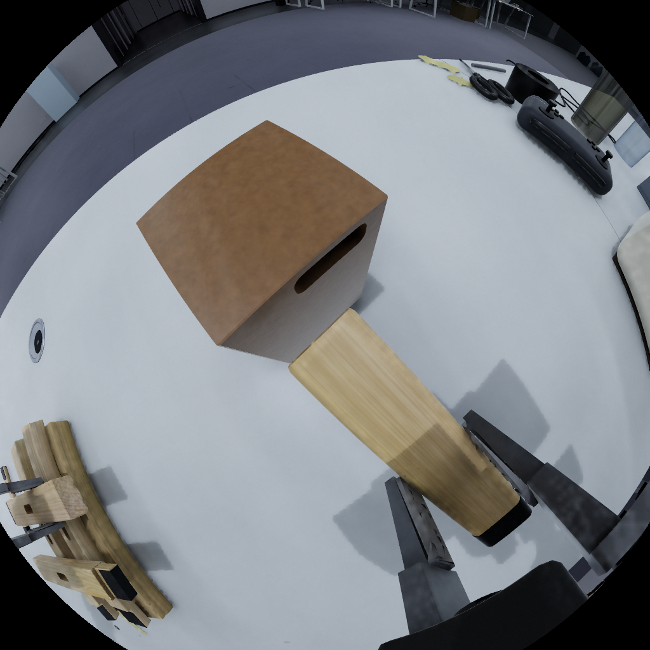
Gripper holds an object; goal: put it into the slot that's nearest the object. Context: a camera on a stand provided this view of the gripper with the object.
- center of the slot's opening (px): (332,258)
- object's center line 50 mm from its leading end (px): (417,437)
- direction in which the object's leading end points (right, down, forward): [-0.70, -0.72, 0.02]
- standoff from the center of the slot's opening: 13 mm
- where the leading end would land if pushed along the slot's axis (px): (290,307)
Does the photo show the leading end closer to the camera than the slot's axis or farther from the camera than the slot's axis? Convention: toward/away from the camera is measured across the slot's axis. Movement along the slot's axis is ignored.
farther
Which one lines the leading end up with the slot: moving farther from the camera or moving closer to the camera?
closer
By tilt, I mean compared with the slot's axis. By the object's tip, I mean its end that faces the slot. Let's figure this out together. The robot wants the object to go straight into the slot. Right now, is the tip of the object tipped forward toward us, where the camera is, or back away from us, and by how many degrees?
Forward toward us, 9 degrees.
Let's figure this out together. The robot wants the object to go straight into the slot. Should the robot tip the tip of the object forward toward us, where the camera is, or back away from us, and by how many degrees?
Back away from us, 9 degrees.
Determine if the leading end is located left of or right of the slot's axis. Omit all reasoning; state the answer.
left
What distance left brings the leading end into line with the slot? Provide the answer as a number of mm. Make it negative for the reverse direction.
-21
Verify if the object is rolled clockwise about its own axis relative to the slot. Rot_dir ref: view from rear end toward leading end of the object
no
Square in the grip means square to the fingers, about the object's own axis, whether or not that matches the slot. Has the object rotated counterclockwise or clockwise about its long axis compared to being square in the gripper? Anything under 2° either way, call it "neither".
neither
